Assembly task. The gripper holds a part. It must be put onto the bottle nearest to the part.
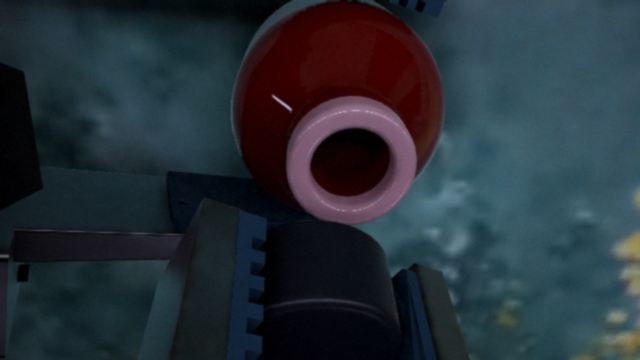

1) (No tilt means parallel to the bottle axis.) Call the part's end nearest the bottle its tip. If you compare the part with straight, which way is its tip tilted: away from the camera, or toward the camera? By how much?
Toward the camera, 14 degrees
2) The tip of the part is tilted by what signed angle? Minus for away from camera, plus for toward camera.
+14°
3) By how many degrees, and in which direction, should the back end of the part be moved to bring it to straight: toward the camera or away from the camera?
14°, toward the camera
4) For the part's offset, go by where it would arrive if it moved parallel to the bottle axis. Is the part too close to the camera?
No.
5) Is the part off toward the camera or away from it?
away
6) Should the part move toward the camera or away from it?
toward
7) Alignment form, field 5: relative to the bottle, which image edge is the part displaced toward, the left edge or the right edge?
Left edge
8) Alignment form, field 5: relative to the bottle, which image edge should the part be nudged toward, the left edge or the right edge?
Right edge
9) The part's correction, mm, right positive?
9.3 mm
